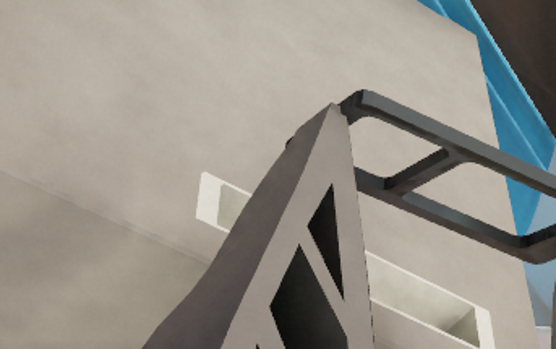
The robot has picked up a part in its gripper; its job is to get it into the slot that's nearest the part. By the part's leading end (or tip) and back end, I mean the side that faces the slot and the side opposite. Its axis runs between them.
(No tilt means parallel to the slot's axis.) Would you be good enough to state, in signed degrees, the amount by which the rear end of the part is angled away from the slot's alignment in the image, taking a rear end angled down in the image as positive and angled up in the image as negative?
+12°
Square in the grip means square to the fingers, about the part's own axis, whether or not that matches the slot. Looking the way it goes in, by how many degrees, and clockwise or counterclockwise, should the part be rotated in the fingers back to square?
It should be rotated 2° counterclockwise back to square.
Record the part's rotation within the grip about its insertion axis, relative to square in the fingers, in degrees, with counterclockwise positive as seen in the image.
-2°
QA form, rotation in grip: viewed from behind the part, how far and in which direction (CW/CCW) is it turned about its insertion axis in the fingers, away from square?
2° CW
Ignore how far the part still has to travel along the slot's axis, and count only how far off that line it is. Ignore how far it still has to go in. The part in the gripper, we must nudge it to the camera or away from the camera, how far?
Away from the camera, 12 mm.
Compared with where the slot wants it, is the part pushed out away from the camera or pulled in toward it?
Pulled in
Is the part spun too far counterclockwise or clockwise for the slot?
Counterclockwise
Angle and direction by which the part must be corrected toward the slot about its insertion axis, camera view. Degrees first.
5° clockwise
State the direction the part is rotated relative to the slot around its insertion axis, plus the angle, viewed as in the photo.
counterclockwise, 5°
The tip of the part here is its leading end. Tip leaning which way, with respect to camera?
Away from the camera.
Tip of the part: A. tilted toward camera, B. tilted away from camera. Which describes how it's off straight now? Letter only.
B
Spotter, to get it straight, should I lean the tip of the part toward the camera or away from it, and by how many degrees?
Toward the camera, 20°
